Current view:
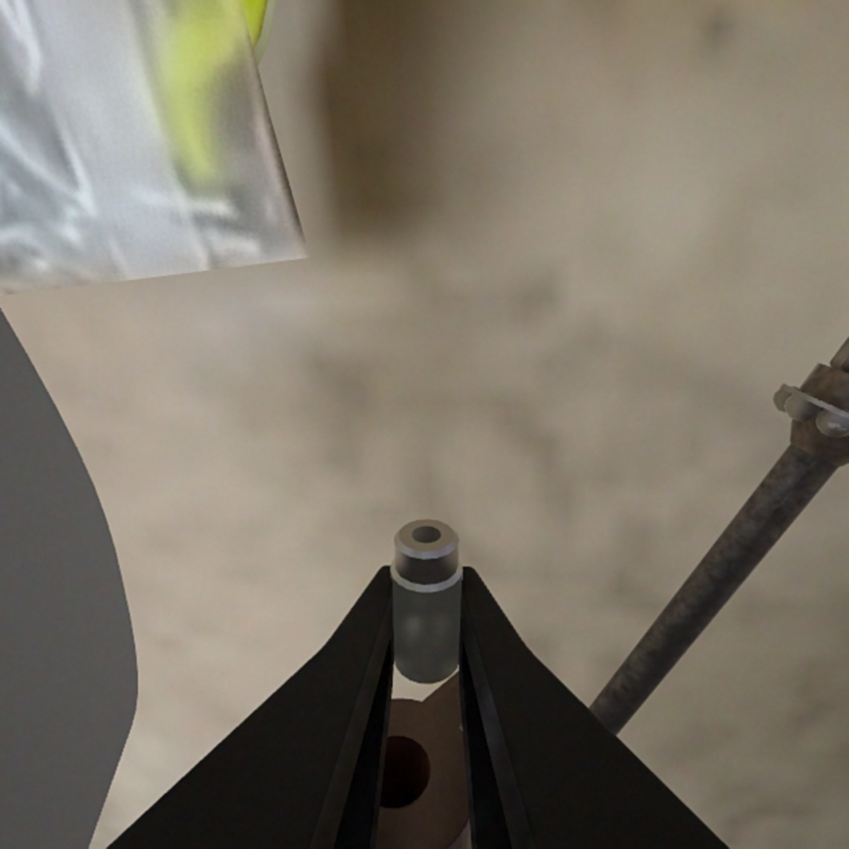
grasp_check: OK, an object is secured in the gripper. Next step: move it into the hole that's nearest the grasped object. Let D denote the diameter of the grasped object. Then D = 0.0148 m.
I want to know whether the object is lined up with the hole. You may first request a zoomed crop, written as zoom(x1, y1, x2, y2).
zoom(240, 449, 640, 849)
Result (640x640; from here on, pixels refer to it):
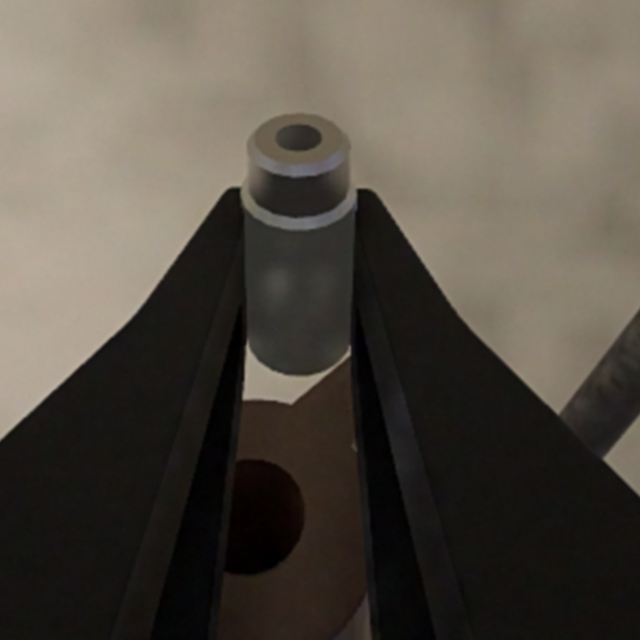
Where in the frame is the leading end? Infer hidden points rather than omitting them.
[299, 340]
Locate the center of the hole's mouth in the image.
[248, 512]
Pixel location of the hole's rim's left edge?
[190, 516]
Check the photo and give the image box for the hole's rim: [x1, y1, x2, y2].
[191, 459, 305, 575]
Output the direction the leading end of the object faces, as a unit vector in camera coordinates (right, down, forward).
[0.00, 0.93, 0.36]
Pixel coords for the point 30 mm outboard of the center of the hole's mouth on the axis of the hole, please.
[241, 357]
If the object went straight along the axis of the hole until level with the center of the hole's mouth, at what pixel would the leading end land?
[300, 486]
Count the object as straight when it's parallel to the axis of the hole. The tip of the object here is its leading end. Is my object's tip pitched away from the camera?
Yes.
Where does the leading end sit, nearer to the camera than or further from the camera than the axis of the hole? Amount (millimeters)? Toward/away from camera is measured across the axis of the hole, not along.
3.5 mm further
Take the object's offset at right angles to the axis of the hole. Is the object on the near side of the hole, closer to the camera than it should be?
No
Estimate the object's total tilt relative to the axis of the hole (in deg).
2
